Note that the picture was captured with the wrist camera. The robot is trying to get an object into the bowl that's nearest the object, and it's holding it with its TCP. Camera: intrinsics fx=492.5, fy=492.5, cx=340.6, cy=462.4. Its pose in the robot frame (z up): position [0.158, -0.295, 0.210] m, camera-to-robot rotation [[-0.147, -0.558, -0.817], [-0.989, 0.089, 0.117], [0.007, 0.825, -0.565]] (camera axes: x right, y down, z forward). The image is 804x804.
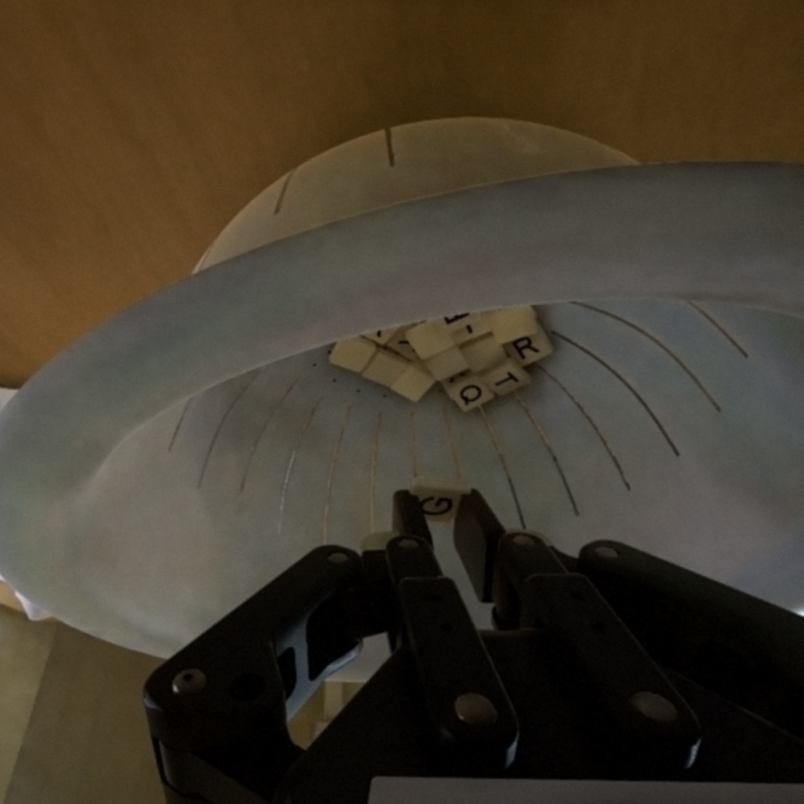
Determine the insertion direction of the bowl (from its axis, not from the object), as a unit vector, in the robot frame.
[0.00, 0.00, -1.00]
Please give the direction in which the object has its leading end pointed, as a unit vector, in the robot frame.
[-0.11, 0.02, -0.99]
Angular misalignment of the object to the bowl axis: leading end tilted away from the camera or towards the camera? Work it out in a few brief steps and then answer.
If it were straight, the object would be seen about 60° from end-on
It's seen about 54° from end-on
Its rear end leans 60 - 54 = 6° towards the camera, so its leading end points away from the camera
=> away
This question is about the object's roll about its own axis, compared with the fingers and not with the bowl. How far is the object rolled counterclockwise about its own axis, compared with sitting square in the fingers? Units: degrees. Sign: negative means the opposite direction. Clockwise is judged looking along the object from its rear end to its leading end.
-12
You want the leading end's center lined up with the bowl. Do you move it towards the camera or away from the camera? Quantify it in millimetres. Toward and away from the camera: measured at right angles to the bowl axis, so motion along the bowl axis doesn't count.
11.6 mm away
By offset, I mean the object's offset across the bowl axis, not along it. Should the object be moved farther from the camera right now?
Yes
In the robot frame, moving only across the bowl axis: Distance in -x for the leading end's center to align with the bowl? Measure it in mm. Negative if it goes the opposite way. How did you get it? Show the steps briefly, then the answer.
Move right ≈ 2.3 mm, along [0.08, -1.00, 0.00]
Move away from the camera ≈ 11.6 mm, along [-1.00, -0.08, 0.00]
x: 2.3 × 0.08 + 11.6 × -1.0 = -11.4 mm
=> +11.4
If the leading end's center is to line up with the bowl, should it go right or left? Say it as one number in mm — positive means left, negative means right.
-2.3
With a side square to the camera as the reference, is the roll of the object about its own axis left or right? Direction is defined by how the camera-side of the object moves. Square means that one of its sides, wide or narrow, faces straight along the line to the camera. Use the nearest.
right
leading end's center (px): (433, 495)
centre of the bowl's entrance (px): (432, 444)
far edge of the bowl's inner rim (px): (446, 552)
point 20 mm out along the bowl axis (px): (438, 487)
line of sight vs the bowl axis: 54°
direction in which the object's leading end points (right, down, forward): [-0.01, -0.76, 0.65]
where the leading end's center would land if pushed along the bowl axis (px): (424, 427)
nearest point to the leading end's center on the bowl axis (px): (441, 510)
